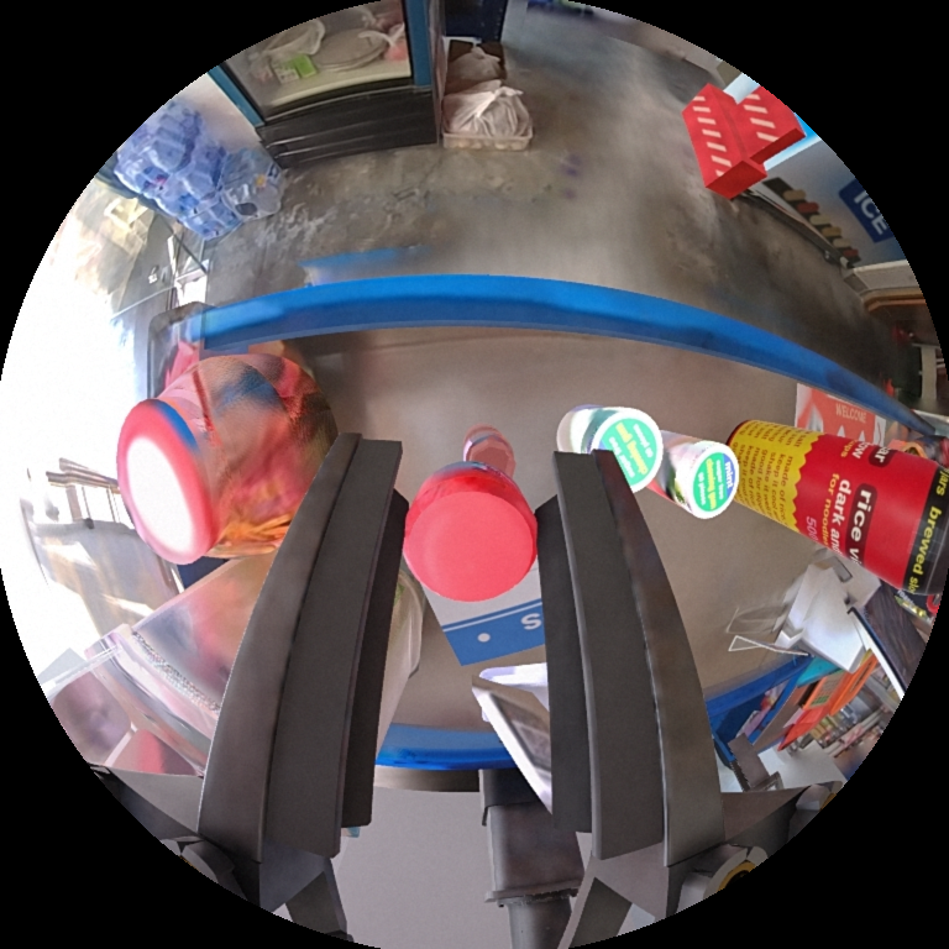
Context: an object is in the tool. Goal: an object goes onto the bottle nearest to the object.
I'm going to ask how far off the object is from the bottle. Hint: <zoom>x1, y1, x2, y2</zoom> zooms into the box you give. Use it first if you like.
<zoom>340, 380, 590, 630</zoom>
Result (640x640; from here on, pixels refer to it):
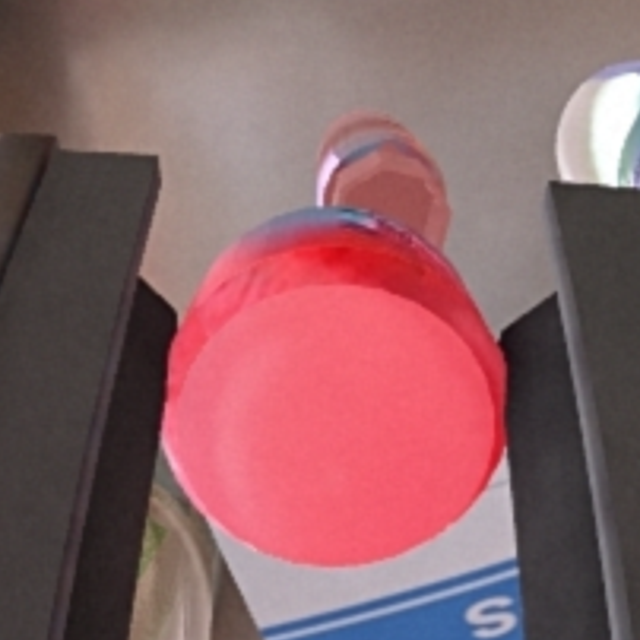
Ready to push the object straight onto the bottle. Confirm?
Not yet. Shift the object 13 mm to the right and 5 mm toward the bottom of the picture. Then push it straight on.
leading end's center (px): (332,348)
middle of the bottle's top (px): (391,222)
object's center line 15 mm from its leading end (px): (334,413)
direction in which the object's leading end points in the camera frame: [-0.02, -0.24, 0.97]
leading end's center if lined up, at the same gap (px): (457,391)
